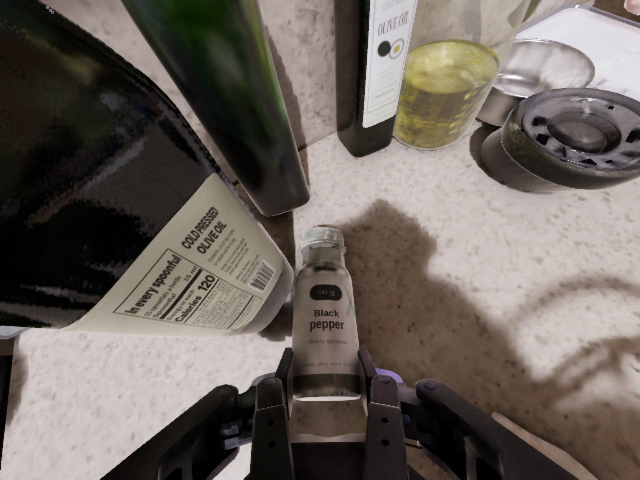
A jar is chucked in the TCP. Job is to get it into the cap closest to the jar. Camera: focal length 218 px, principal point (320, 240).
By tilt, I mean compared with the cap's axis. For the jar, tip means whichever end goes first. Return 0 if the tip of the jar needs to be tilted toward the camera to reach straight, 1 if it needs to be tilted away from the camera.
0
